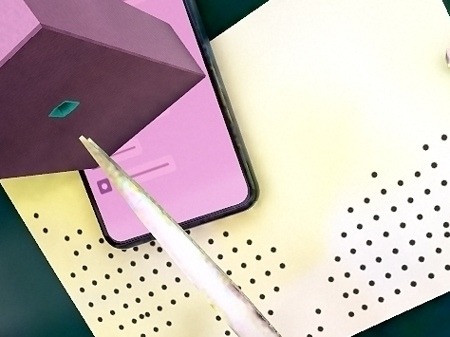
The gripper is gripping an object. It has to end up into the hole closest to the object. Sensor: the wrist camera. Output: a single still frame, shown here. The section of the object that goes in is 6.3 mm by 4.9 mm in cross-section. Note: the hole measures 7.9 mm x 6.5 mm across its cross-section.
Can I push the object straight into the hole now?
Not yet. Swing the object's back end 5° left, pivoting on its leading end. Twist it 12° counterclockwise, as seen from its back end. Shift the object 6.3 mm away from the camera. Then slide it straight in.
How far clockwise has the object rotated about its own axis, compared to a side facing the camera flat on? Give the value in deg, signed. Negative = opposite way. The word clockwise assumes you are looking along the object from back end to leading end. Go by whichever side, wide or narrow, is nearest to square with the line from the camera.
-12
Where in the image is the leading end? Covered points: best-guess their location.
(84, 137)
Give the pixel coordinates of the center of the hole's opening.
(64, 109)
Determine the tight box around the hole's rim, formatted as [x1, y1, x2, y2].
[50, 102, 77, 115]
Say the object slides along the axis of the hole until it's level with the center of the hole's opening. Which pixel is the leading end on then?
(58, 102)
